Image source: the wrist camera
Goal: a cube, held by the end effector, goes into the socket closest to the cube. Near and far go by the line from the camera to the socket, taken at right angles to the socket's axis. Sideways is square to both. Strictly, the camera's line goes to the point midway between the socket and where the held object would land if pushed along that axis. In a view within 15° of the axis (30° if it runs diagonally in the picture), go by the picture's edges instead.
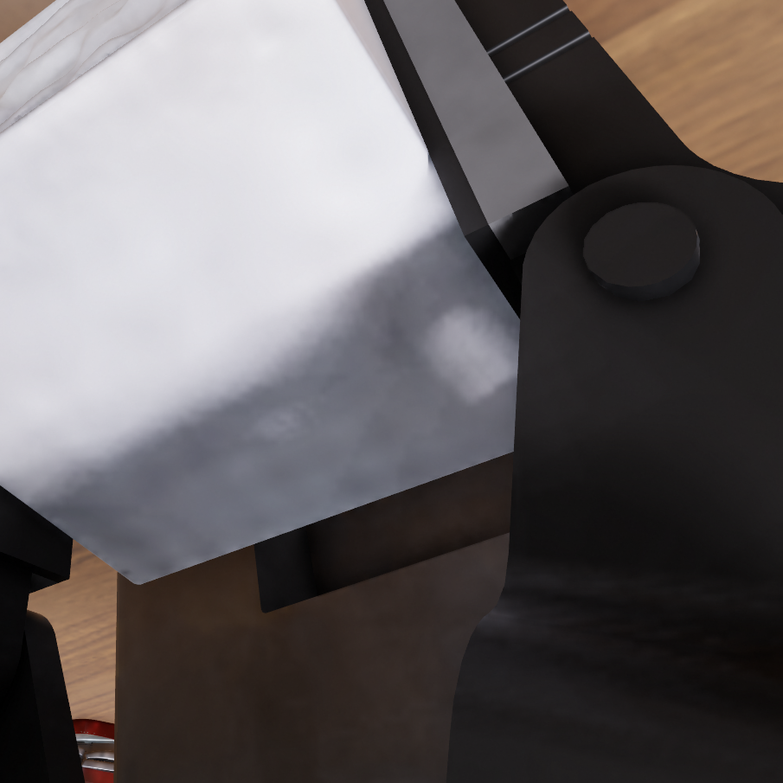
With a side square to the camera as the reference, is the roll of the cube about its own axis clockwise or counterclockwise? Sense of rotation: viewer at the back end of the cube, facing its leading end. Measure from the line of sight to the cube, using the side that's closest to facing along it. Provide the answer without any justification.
clockwise
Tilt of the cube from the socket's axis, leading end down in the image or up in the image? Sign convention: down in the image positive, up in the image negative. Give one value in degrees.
+7
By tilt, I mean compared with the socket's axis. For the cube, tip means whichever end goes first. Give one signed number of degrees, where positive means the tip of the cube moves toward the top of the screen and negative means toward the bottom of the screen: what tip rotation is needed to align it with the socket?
7
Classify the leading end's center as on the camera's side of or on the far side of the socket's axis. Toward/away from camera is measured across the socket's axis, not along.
camera's side
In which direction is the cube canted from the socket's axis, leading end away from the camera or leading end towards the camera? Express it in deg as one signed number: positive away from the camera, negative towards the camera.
-10
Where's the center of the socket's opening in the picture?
[376, 408]
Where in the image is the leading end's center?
[322, 349]
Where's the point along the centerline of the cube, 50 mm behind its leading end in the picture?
[66, 49]
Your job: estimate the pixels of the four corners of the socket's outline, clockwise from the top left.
[232, 349], [477, 226], [604, 500], [261, 614]
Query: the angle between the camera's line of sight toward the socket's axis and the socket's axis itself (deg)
35°
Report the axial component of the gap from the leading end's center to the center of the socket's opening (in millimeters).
31.8 mm
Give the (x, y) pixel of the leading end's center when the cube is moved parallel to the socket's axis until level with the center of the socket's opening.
[424, 436]
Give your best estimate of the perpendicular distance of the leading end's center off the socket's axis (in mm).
10.5 mm
